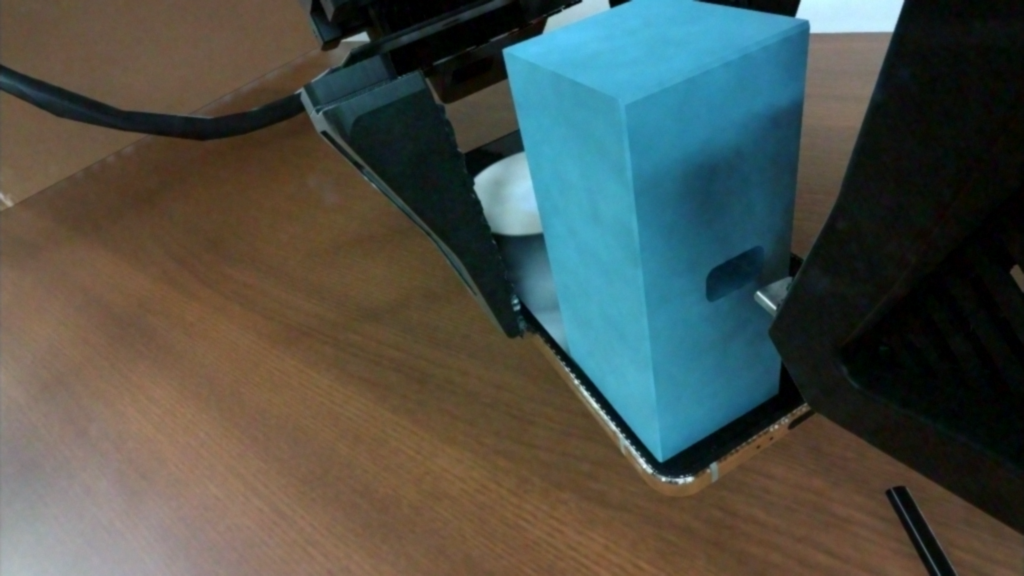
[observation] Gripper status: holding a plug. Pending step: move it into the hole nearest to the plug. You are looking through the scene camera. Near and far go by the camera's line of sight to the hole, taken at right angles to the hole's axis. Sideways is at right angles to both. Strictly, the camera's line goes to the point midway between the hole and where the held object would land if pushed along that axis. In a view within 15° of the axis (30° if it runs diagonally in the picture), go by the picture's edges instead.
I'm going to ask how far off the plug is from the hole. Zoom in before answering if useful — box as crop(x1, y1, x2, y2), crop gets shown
crop(680, 190, 830, 340)
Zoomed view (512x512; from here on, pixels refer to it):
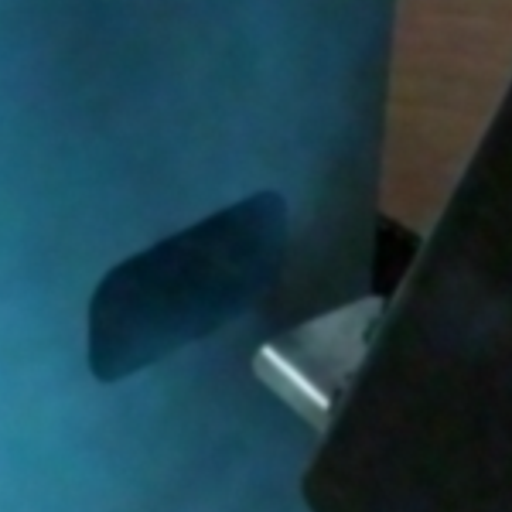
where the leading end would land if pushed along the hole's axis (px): (193, 253)
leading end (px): (315, 330)
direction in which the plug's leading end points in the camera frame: [-0.47, -0.63, 0.62]
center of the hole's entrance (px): (188, 287)
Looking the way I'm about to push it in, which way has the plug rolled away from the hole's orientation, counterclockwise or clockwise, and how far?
Clockwise, 10°.
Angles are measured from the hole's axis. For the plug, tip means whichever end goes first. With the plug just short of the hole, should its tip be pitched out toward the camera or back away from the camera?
Back away from the camera
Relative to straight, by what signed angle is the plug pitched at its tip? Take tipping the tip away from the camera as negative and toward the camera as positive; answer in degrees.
+10°
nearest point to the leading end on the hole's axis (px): (307, 365)
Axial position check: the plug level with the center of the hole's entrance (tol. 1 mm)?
no
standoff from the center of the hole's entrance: 8 mm
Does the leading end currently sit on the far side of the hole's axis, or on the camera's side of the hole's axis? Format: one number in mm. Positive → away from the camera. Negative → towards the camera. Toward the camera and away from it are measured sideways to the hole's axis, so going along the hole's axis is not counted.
-1
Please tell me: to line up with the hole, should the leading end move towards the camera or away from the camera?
away
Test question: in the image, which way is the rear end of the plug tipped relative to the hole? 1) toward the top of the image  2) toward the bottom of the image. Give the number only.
2
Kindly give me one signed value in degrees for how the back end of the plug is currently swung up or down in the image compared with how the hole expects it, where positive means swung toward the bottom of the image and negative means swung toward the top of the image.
+7°
